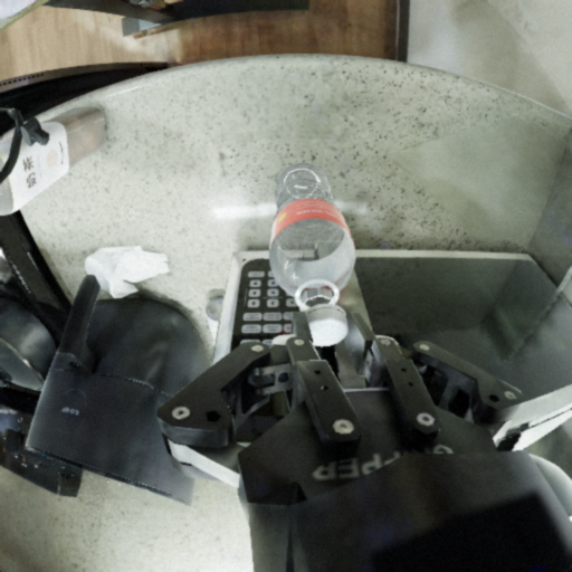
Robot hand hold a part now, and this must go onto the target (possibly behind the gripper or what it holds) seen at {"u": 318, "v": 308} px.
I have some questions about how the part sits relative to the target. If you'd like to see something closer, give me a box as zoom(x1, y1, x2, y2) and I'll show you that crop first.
zoom(240, 250, 360, 370)
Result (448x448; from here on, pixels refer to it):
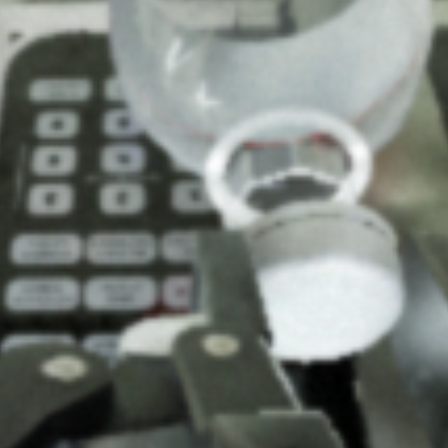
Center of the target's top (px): (292, 217)

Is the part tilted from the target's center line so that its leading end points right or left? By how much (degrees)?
0°
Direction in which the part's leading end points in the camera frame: [-0.02, -0.68, 0.73]
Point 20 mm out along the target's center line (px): (304, 313)
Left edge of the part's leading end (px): (226, 269)

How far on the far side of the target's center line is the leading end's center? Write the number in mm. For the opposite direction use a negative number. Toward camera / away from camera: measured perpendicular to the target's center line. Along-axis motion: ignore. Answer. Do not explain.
2.9

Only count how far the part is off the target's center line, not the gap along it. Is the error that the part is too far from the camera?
Yes
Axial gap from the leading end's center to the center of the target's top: 6.6 mm
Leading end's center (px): (312, 257)
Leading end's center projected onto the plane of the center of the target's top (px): (308, 227)
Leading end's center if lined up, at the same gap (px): (296, 247)
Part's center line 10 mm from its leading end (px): (319, 305)
